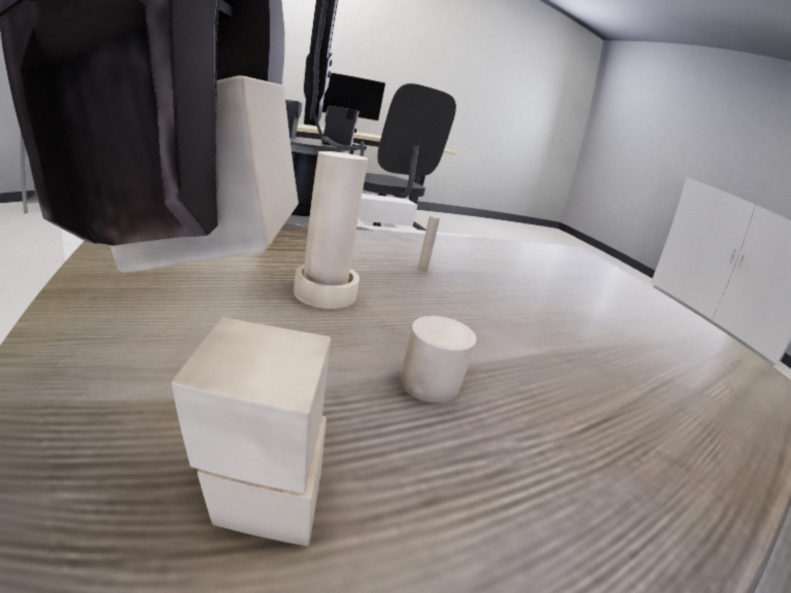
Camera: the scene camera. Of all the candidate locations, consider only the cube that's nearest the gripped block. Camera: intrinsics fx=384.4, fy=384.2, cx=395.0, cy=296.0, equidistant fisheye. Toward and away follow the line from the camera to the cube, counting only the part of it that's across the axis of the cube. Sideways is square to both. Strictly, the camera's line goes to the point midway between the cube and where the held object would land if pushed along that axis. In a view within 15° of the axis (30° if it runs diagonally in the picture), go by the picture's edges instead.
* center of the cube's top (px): (257, 356)
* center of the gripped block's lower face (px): (214, 236)
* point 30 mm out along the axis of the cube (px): (261, 228)
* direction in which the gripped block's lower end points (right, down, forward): [0.08, 0.88, 0.47]
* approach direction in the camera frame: [-0.19, 0.89, 0.42]
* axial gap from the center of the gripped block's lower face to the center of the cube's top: 0.0274 m
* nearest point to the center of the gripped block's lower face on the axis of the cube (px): (261, 241)
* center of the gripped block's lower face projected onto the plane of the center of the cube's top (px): (216, 351)
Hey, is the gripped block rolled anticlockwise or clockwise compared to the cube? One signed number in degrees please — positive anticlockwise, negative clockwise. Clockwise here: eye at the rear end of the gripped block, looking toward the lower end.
3.7
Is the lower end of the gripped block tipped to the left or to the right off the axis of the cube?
right
